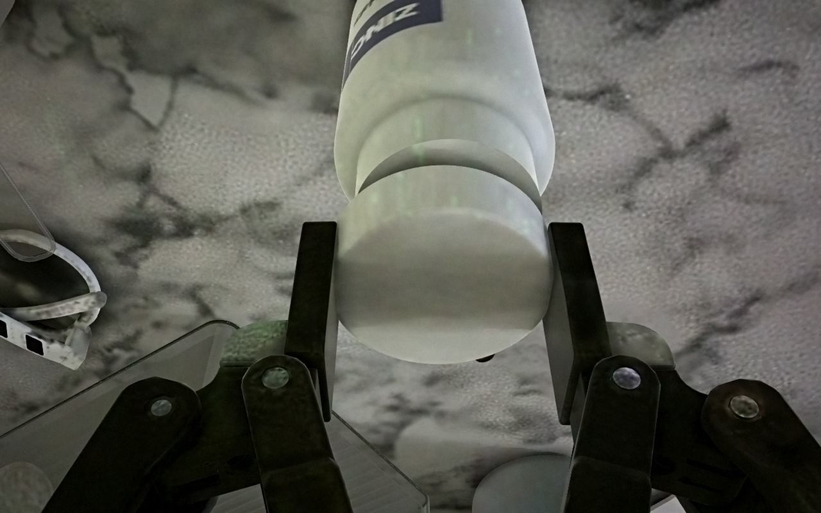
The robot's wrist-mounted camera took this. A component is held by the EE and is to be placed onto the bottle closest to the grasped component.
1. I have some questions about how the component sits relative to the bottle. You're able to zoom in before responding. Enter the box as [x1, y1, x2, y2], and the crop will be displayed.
[200, 10, 590, 400]
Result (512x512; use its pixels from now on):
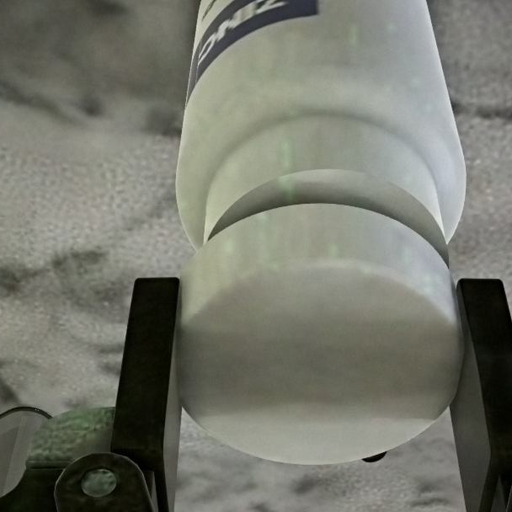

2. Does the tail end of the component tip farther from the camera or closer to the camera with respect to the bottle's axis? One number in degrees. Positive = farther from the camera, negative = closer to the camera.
+4

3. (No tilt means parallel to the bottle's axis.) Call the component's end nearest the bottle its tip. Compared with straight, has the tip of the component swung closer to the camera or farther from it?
closer

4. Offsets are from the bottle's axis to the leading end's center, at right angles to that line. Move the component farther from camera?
No

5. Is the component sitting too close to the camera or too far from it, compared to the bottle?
Too far
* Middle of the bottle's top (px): (325, 275)
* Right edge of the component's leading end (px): (457, 307)
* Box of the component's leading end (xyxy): [172, 201, 456, 409]
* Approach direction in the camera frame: [0.00, -0.63, 0.77]
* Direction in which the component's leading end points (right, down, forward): [-0.01, -0.69, 0.72]
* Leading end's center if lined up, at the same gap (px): (325, 286)
